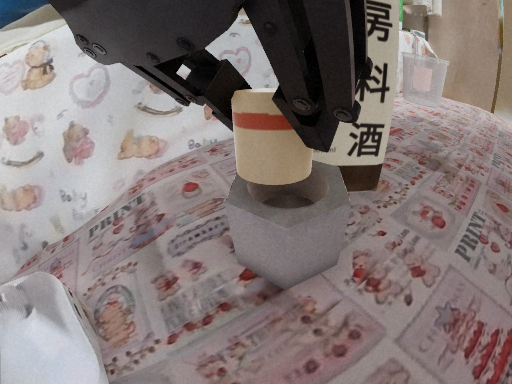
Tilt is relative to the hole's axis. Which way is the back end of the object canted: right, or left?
It's canted right.

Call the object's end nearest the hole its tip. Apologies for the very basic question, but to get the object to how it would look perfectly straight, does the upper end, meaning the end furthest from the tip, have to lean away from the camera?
No

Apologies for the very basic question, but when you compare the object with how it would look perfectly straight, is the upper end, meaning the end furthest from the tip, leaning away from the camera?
Yes

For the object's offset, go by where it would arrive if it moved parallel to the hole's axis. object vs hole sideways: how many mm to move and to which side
5.6 mm, right

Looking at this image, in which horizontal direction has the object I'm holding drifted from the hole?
To the left.
